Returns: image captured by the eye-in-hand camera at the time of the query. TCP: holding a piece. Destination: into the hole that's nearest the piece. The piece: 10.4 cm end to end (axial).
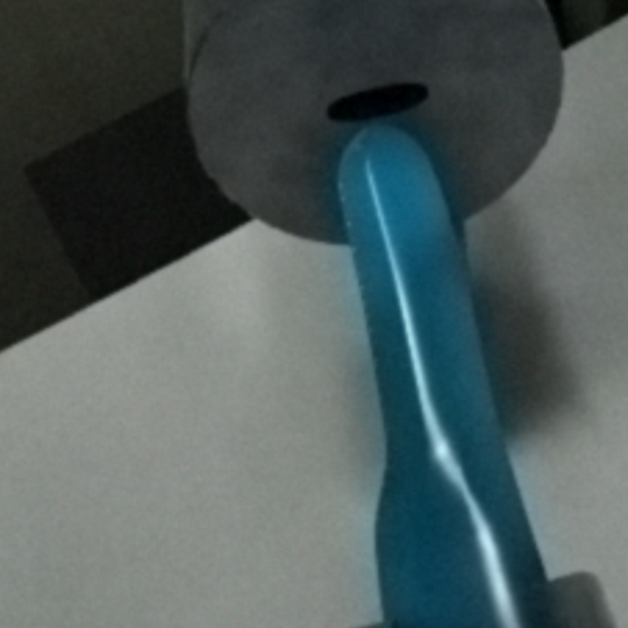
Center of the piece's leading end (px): (374, 129)
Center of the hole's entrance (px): (377, 102)
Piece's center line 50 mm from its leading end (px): (453, 483)
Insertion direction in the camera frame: [-0.07, -0.51, 0.85]
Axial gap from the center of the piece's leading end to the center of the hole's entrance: 0.0028 m
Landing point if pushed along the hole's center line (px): (371, 116)
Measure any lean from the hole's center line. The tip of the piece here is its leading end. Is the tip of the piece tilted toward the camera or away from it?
toward
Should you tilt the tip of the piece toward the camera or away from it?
away
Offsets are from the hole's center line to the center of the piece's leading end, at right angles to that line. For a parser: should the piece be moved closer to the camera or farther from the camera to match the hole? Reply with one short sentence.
It should be moved closer to the camera.
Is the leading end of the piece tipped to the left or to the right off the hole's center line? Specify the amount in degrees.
Left, 1°
